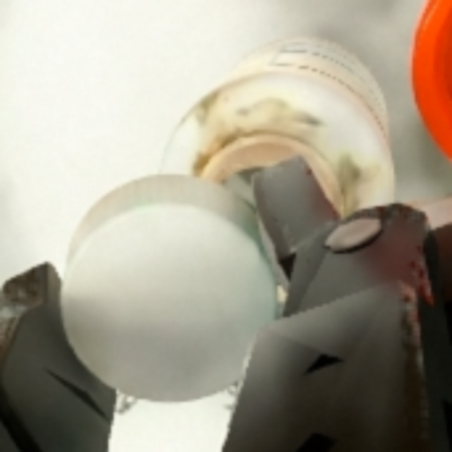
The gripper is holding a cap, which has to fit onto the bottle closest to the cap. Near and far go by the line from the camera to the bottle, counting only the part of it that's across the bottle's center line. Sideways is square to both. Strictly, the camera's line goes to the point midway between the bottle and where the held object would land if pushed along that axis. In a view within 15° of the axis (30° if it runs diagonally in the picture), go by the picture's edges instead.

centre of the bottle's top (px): (259, 225)
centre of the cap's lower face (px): (170, 273)
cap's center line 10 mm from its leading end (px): (168, 304)
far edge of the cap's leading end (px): (129, 358)
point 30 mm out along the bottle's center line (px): (234, 287)
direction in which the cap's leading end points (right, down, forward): [0.07, -0.37, 0.93]
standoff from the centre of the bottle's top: 36 mm
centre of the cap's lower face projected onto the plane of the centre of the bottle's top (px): (212, 203)

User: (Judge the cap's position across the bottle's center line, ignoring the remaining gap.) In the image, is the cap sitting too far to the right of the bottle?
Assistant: No

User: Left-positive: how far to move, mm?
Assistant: -8 mm

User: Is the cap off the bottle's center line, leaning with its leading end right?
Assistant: no
